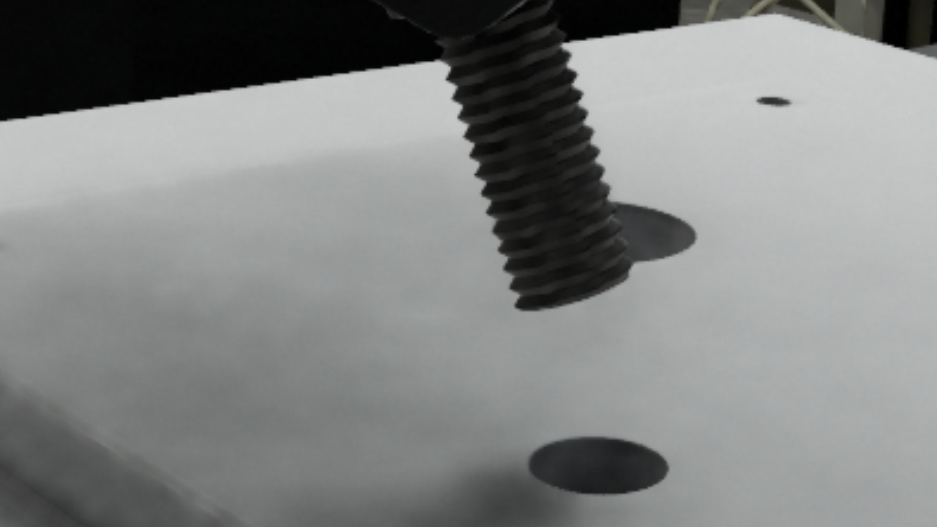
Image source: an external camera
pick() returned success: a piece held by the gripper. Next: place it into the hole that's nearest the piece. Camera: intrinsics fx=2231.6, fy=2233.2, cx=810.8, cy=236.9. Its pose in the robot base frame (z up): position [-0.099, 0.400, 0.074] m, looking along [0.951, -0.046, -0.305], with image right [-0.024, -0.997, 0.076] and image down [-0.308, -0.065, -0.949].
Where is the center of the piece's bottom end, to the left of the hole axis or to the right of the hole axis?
Left
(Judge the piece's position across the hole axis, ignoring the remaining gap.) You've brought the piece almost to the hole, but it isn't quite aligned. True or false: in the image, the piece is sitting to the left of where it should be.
True
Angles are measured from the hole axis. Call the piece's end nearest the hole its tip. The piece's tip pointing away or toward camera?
toward
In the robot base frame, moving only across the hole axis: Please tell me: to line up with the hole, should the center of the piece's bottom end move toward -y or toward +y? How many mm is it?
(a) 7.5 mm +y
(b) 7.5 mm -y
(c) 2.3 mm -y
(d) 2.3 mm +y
c
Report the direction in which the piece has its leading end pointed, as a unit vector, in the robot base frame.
[-0.10, -0.33, -0.94]
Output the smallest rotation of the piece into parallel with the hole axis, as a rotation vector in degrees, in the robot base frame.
[19, -6, 0]
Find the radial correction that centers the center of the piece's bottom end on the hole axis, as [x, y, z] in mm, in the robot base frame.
[-5.1, -2.3, 0.0]
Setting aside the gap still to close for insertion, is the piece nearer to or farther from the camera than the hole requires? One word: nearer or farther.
farther
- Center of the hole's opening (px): (598, 463)
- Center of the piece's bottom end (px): (575, 290)
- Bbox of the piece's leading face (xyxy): [515, 269, 635, 312]
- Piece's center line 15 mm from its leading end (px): (510, 70)
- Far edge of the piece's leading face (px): (579, 276)
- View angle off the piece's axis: 79°
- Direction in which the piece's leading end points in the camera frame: [0.26, 0.94, 0.20]
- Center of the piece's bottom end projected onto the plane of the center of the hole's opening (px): (569, 430)
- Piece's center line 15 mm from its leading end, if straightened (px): (586, 67)
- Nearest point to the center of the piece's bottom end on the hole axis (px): (605, 319)
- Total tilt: 20°
